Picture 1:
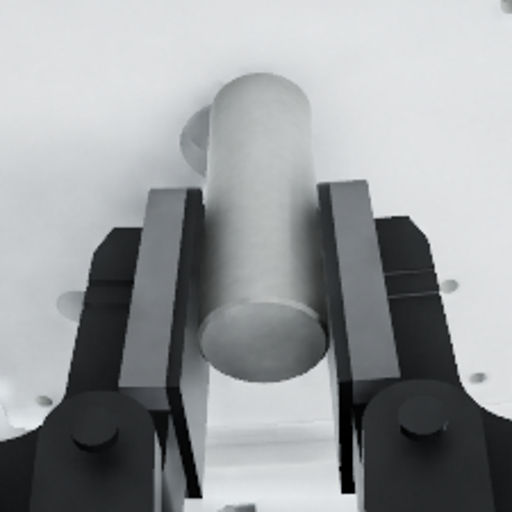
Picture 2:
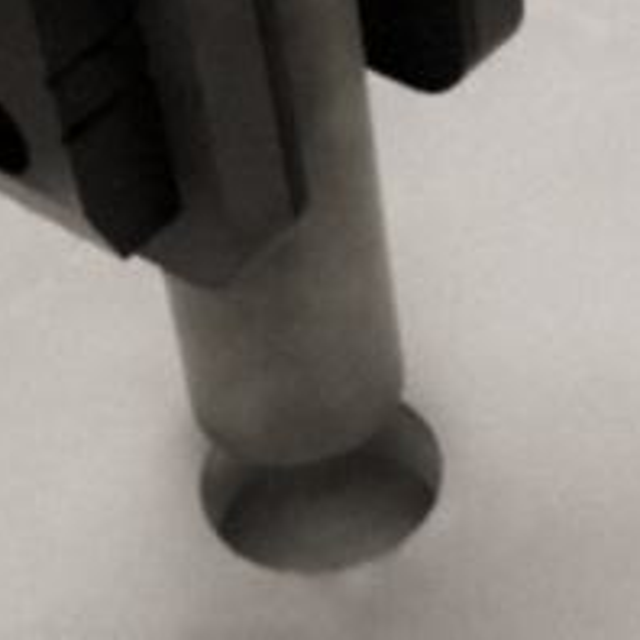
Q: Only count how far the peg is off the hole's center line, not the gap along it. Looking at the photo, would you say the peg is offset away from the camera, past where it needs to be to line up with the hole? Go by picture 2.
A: Yes

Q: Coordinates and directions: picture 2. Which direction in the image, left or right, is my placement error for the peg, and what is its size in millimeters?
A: Left, 1 mm

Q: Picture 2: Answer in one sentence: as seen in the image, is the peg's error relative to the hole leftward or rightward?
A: Its error is leftward.
